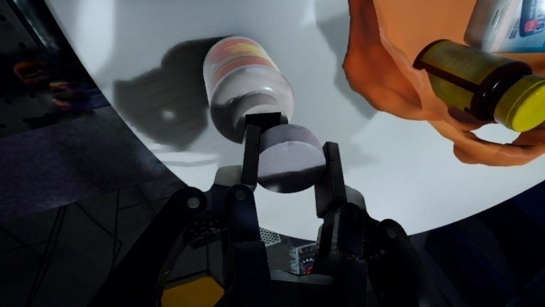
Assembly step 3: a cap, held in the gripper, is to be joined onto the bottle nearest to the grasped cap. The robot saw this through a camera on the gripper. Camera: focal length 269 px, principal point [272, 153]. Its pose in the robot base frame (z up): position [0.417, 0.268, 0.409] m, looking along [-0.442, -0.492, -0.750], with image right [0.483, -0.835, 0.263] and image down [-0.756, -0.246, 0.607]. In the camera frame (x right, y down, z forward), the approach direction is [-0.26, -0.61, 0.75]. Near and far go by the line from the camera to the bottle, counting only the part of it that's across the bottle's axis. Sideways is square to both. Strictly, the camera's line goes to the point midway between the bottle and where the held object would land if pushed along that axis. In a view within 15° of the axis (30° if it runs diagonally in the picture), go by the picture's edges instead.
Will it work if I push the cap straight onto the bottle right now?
Not yet. Tilt the cap's back end 13° right, pivoting on its leading end. Move the cap 7.4 mm left and 10.4 mm towards the camera. Then slide it straight on.
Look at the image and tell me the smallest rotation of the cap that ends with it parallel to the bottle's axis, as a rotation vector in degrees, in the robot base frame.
[9, 9, 0]
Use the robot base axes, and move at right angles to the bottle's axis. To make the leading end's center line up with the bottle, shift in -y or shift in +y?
+y
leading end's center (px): [286, 149]
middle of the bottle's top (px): [262, 128]
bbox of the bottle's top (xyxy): [235, 104, 288, 150]
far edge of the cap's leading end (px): [295, 169]
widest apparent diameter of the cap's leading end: 63 px
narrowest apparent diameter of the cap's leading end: 47 px
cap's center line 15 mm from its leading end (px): [289, 168]
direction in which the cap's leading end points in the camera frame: [-0.05, -0.67, 0.74]
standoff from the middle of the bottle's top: 14.2 mm
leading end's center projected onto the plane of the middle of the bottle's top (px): [279, 135]
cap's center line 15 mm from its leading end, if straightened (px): [295, 166]
